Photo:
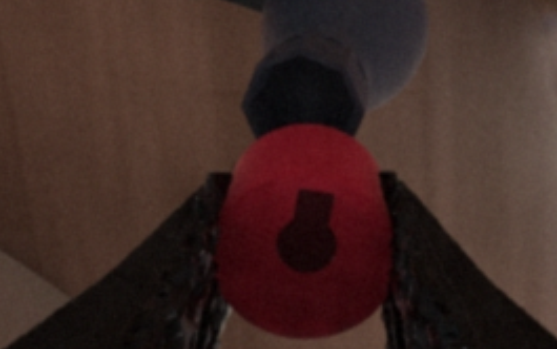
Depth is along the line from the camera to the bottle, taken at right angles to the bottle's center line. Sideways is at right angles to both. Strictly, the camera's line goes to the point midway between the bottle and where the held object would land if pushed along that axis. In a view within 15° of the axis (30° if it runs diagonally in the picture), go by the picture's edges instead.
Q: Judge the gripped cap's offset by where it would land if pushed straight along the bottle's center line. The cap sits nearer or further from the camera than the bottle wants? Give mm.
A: Further, 15 mm.

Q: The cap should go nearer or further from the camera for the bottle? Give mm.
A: Nearer, 15 mm.

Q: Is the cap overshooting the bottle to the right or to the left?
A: right

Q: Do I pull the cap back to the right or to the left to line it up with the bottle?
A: left

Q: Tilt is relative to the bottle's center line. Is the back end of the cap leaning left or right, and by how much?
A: Right, 9°

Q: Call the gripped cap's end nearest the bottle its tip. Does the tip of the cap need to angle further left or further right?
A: Further right

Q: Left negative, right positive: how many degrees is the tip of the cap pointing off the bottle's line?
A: -9°
